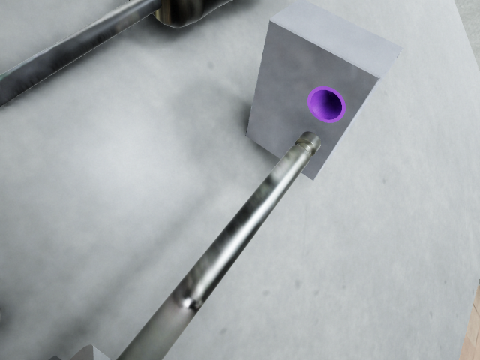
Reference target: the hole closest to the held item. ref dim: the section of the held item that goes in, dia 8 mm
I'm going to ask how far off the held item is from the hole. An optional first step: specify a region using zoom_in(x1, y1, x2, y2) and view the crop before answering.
zoom_in(210, 50, 380, 220)
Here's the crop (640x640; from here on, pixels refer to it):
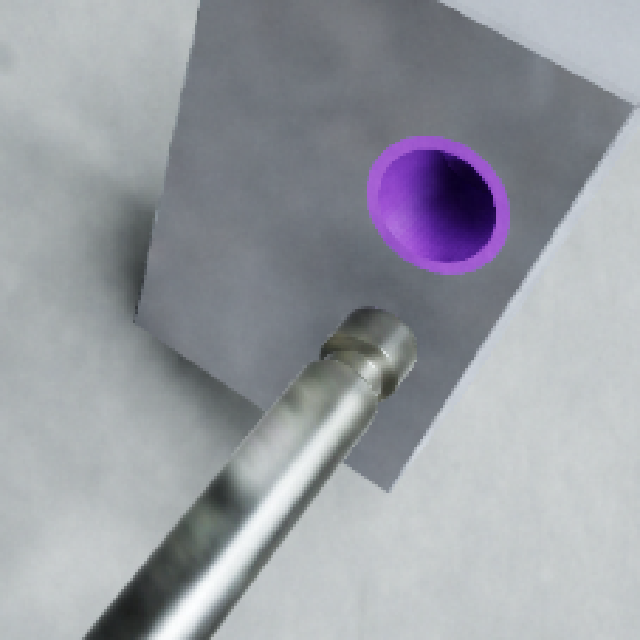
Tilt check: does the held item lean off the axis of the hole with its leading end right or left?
left
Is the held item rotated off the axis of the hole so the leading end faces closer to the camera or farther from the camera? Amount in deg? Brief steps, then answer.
Leading end at [380, 339]
30 mm back along its center line: [214, 553]
If it were straight, that would be at [205, 545]
The difference has a component of 0.3 px farther from the camera
At about 6.11 px/mm, that's 0.3 / 6.11 = 0.0 mm
Its back end leans asin(0.0 / 30) = 0° that way
So: 0 degrees
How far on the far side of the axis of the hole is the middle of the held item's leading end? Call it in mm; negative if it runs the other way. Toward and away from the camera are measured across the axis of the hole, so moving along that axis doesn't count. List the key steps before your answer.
Leading end at [380, 339], hole at [435, 207]
Gap along the axis ≈ 8.3 mm
Pushed straight in, it lands at [420, 292]
Its miss has a component of 74.8 px farther from the camera
Scale that way ≈ 8.34 px/mm
Offset = 74.8 / 8.34 = 9.0 mm
So: 9.0
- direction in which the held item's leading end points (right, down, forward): [0.58, -0.65, 0.49]
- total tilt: 2 degrees
